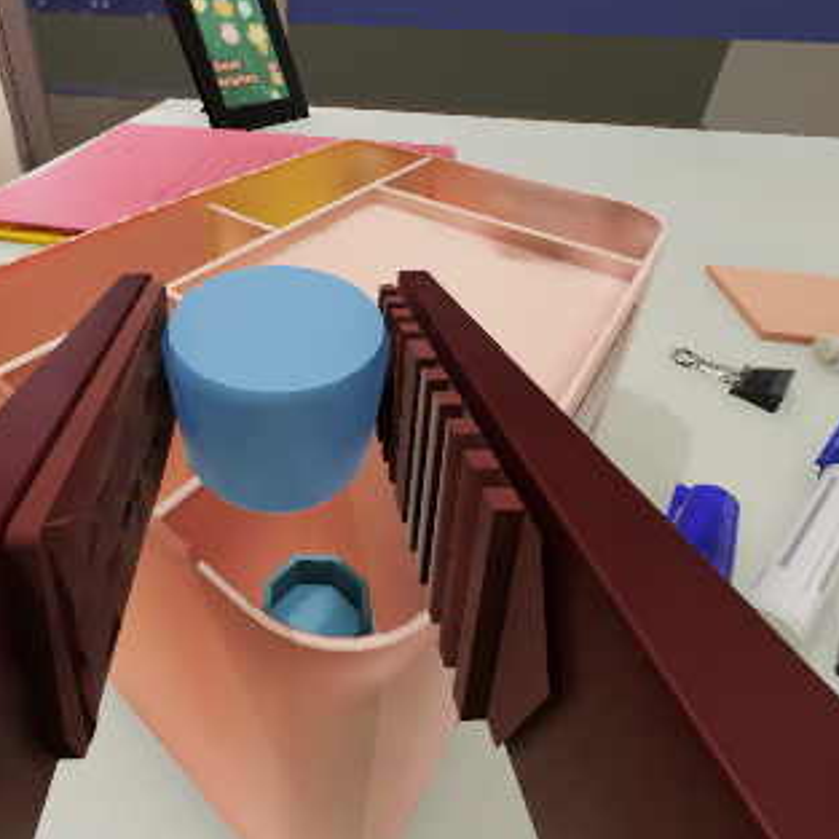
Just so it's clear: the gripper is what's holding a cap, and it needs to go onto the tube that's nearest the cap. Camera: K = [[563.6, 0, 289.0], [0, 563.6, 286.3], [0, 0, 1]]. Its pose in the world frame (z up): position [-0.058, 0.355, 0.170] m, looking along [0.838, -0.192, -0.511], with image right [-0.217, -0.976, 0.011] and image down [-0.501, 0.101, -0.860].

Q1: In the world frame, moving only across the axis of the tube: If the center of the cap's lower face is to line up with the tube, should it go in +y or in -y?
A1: -y
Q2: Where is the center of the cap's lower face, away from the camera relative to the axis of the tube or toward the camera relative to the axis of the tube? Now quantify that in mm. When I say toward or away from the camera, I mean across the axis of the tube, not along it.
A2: 0.7 mm toward
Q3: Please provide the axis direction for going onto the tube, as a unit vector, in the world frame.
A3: [0.00, 0.00, -1.00]
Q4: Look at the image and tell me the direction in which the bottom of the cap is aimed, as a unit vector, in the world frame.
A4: [0.02, -0.01, -1.00]
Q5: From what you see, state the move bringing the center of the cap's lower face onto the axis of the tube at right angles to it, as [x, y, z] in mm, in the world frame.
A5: [-1.1, -7.0, 0.0]
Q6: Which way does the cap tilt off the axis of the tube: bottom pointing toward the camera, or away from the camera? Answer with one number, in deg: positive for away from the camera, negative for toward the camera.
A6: 1
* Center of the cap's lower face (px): (277, 439)
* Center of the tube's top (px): (317, 603)
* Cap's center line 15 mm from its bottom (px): (276, 357)
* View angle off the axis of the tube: 30°
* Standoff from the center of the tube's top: 41.0 mm
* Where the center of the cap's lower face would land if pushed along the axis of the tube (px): (277, 605)
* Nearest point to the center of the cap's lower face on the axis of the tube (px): (327, 438)
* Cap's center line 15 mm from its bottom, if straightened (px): (277, 355)
